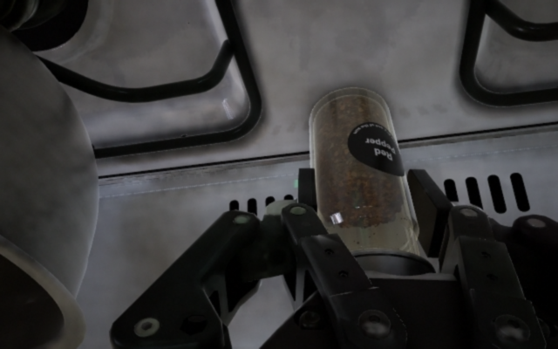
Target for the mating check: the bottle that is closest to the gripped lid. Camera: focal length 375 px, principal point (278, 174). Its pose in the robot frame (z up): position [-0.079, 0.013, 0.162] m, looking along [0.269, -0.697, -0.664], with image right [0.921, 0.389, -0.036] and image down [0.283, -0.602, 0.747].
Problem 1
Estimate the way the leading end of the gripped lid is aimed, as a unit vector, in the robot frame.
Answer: [0.00, 0.01, -1.00]
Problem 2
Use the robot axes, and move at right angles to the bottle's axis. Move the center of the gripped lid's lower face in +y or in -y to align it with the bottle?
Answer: -y
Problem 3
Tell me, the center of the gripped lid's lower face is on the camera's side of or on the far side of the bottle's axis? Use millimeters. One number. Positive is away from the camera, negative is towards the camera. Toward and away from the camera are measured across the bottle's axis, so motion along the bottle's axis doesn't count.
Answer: -1.8
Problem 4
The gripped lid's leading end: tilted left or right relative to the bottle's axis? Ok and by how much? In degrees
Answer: 0 degrees
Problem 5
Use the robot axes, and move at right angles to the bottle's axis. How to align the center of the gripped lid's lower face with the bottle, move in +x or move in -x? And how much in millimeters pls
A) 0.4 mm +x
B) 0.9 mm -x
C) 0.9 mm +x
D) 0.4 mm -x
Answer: C
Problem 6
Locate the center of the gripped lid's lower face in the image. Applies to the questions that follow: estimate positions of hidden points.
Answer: (370, 278)
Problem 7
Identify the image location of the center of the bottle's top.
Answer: (369, 272)
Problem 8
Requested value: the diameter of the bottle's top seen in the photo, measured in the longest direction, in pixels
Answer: 104 px
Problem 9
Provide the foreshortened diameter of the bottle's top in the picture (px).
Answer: 48 px
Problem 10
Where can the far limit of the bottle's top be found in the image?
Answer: (372, 293)
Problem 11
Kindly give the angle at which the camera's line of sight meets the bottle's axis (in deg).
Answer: 63 degrees
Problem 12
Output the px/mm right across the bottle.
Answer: 2.6
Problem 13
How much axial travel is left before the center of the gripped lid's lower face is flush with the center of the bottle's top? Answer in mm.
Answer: 3.5 mm
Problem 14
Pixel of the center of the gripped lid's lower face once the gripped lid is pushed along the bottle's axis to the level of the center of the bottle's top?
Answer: (369, 270)
